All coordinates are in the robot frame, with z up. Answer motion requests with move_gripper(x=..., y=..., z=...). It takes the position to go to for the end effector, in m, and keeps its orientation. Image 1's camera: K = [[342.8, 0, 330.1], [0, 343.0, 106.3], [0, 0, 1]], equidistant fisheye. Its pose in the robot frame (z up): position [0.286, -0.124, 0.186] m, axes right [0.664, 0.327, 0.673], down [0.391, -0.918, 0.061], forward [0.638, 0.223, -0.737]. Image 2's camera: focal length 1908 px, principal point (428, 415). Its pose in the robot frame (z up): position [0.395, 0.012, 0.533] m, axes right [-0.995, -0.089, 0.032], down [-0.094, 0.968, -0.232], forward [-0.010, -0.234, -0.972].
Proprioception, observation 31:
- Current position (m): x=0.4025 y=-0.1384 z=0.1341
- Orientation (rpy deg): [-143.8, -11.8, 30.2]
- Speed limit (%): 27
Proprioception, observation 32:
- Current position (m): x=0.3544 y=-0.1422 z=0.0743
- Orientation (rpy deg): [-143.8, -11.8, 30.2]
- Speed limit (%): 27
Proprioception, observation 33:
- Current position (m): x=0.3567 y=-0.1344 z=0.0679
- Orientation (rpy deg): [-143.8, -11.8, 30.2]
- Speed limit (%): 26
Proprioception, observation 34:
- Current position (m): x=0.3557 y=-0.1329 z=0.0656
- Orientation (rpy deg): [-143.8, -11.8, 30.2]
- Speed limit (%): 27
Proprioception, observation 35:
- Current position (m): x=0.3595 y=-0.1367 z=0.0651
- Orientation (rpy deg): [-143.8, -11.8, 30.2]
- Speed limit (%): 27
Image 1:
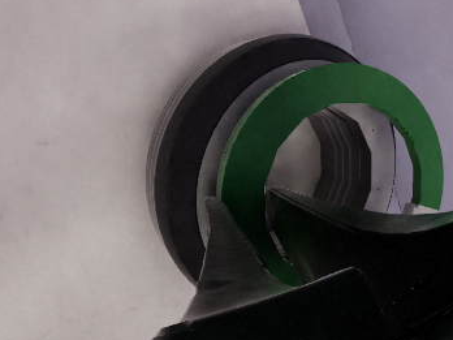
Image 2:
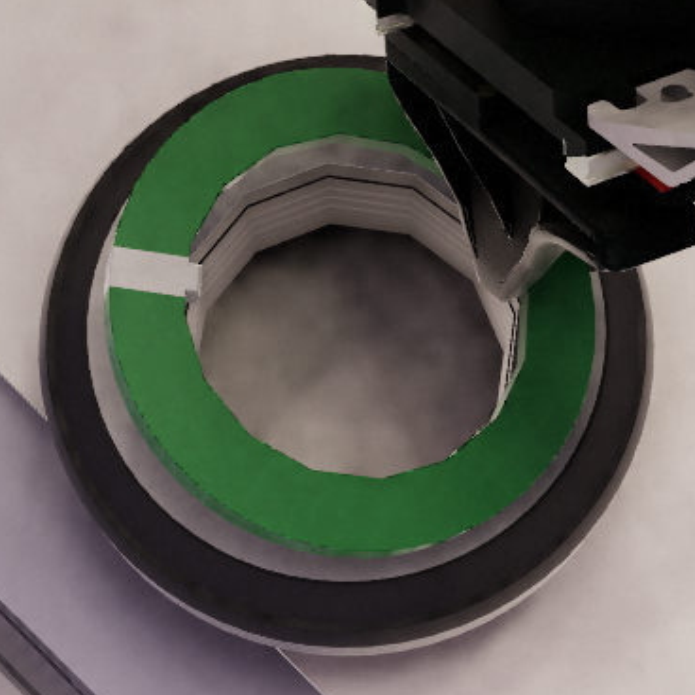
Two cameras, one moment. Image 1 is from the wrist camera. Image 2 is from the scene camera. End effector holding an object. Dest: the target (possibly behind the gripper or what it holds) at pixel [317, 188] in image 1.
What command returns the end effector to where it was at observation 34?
move_gripper(x=0.3557, y=-0.1329, z=0.0656)

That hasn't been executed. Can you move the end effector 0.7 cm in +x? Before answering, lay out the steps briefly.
Now at x=0.3595 y=-0.1367 z=0.0651
Move by x=0.0070 y=0.0000 z=0.0000
x: 0.3595 + 0.0070 = 0.3665
y: -0.1367 + 0.0000 = -0.1367
z: 0.0651 + 0.0000 = 0.0651
Answer: move_gripper(x=0.3665, y=-0.1367, z=0.0651)
